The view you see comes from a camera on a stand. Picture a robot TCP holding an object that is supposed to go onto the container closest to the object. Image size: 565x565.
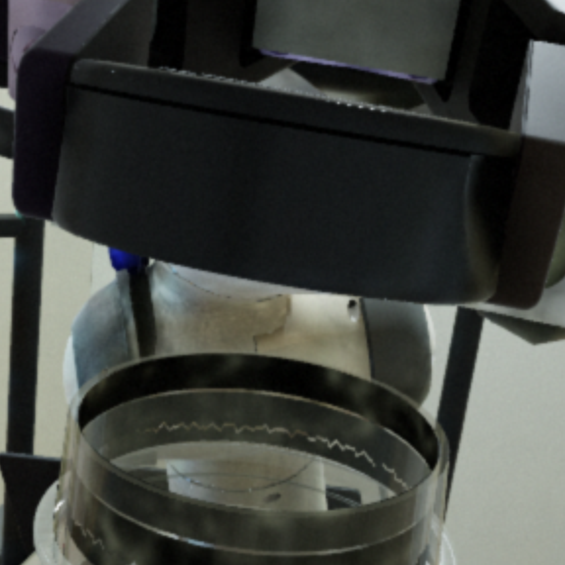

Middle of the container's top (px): (258, 423)
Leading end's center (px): (272, 255)
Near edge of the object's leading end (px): (271, 284)
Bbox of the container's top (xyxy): [65, 349, 450, 517]
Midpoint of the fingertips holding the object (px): (275, 200)
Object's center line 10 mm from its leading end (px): (286, 174)
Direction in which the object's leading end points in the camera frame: [-0.16, 0.96, 0.24]
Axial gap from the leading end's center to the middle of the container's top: 21.1 mm
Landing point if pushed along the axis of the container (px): (254, 410)
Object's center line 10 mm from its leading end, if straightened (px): (281, 175)

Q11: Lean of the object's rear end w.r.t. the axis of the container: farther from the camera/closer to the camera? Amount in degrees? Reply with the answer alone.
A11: 12 degrees farther

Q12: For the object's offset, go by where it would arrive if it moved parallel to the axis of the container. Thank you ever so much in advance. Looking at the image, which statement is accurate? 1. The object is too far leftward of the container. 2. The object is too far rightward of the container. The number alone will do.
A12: 1

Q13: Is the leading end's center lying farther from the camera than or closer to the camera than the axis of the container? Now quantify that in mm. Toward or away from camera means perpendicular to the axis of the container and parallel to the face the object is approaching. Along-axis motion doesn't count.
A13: 3.8 mm farther

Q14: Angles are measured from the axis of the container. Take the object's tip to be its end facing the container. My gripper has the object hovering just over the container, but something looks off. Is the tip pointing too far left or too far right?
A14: Too far left.

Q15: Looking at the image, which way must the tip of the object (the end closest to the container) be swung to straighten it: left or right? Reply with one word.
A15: right
